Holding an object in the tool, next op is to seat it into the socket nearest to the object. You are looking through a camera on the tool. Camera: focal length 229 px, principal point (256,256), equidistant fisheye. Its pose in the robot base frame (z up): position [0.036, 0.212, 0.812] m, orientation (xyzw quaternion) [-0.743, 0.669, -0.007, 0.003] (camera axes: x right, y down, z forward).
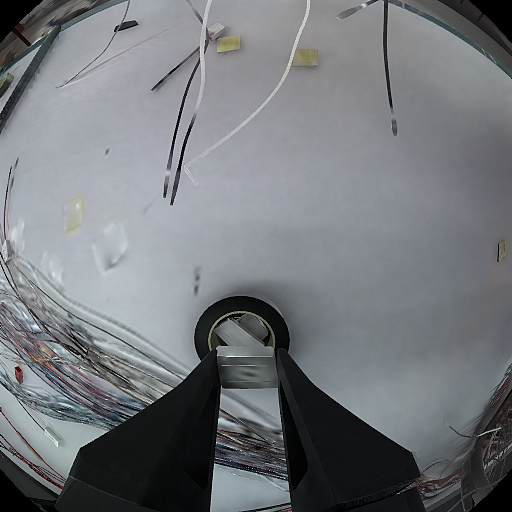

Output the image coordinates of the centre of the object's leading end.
(248,362)

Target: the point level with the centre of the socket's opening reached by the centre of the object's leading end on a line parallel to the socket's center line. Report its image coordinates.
(249,343)

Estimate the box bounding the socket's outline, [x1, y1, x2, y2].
[210, 312, 273, 370]

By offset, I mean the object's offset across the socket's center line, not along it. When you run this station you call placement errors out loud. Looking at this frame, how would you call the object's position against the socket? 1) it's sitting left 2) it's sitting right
2

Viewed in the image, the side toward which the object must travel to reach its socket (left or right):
Left

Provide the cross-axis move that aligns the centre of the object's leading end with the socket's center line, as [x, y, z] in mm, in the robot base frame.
[-0.7, 4.9, 0.0]

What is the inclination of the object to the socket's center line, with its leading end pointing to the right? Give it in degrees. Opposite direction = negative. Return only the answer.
-1

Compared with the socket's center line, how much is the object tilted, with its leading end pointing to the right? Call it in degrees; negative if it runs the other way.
-1

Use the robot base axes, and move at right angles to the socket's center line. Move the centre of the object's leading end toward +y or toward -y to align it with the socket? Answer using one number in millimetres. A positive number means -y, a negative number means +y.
-5

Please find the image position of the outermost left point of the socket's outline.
(210,339)

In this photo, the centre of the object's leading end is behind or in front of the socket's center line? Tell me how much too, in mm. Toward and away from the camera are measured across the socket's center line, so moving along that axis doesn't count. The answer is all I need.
1 mm in front

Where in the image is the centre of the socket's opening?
(241,343)

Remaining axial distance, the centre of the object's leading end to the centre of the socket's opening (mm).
26 mm

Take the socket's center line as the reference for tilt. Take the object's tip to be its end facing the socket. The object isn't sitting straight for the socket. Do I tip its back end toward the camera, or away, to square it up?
Toward

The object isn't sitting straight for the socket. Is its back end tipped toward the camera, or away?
Away

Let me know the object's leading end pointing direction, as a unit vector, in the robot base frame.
[0.22, 0.03, -0.98]
